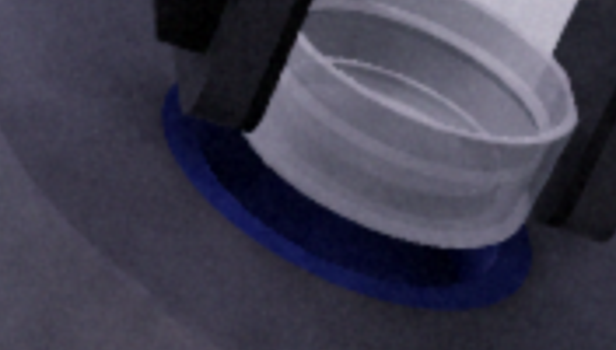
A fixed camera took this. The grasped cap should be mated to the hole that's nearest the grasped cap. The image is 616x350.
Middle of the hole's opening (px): (348, 182)
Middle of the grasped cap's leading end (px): (377, 158)
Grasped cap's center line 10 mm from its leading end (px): (416, 75)
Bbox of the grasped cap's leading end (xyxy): [230, 68, 523, 252]
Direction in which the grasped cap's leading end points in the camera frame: [-0.39, 0.82, 0.43]
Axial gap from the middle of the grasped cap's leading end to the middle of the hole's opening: 2.4 mm
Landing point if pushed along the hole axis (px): (367, 178)
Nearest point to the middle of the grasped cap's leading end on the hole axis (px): (358, 162)
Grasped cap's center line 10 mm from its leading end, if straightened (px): (419, 78)
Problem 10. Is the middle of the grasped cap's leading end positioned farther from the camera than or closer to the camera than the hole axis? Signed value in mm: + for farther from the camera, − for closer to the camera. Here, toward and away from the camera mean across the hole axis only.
2.6
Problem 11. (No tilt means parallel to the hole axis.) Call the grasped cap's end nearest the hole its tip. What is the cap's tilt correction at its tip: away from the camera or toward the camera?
The tip needs 2° away from the camera.
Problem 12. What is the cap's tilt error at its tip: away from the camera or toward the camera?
The tip is off by 2° toward the camera.
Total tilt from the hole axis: 3°
